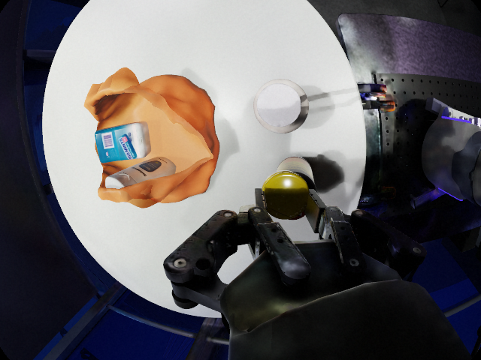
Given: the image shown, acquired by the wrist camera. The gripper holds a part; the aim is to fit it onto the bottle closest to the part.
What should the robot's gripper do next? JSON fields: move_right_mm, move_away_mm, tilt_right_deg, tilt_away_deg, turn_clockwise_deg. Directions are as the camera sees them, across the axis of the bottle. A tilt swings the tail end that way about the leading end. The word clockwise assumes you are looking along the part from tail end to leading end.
{"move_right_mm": 9.2, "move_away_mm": 14.3, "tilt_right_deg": -11, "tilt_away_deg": 10, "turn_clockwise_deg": 0}
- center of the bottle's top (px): (292,204)
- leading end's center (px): (283,192)
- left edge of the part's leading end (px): (261,191)
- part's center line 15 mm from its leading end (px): (286,197)
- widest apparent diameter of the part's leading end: 45 px
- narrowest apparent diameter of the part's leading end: 43 px
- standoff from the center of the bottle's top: 7.5 mm
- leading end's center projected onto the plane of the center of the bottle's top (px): (284,189)
